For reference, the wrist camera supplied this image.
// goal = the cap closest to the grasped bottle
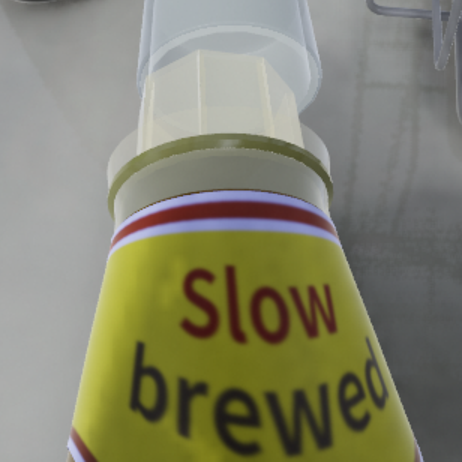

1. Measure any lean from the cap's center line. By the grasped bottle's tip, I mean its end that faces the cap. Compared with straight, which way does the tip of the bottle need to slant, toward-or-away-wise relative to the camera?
Toward the camera

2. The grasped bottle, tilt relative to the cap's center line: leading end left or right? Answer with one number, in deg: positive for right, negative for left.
-1

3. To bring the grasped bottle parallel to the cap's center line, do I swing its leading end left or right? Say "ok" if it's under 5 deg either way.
ok

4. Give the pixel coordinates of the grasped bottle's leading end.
(215, 105)

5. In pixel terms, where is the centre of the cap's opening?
(229, 87)

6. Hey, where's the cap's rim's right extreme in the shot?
(310, 83)

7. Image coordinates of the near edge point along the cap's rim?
(228, 31)

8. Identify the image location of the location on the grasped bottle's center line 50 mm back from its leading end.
(236, 411)

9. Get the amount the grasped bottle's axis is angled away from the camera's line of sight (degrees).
48 deg

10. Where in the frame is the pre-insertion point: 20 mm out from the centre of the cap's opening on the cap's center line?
(235, 191)

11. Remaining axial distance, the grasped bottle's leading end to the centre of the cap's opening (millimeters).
4 mm

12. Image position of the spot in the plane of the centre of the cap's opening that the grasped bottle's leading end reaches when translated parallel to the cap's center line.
(214, 88)

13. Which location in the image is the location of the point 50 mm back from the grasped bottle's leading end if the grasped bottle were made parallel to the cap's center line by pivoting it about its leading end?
(228, 417)
